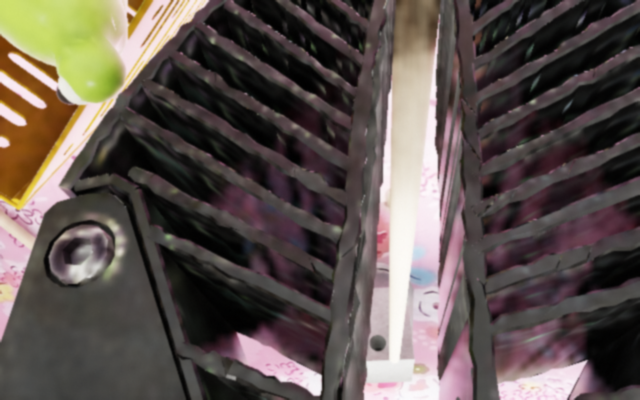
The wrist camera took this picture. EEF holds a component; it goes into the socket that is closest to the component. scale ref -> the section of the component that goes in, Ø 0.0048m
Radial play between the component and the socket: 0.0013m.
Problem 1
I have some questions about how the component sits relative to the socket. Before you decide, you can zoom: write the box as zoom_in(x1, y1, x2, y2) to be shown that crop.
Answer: zoom_in(350, 300, 450, 400)
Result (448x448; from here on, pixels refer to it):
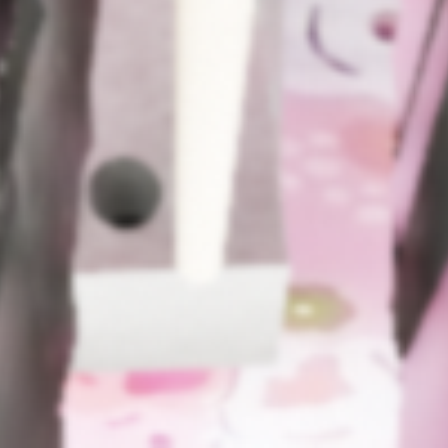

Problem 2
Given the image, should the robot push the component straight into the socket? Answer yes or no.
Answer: No. Move the component 7.0 mm left and 7.9 mm away from the camera. Then slide it straight in.

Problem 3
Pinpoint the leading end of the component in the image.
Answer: (198, 263)

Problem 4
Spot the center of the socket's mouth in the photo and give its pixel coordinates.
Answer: (124, 192)

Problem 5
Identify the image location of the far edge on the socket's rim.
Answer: (123, 156)

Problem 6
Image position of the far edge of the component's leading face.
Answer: (197, 240)

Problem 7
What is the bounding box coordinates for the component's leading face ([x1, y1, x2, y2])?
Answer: [175, 240, 221, 286]

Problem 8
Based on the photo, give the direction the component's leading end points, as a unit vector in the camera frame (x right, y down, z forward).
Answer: [0.10, 0.52, 0.85]

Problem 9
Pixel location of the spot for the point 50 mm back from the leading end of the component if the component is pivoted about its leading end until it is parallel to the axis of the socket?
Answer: (201, 95)

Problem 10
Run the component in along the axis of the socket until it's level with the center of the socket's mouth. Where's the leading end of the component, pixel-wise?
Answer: (197, 272)

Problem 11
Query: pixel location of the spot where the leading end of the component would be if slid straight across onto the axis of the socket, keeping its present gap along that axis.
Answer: (123, 183)
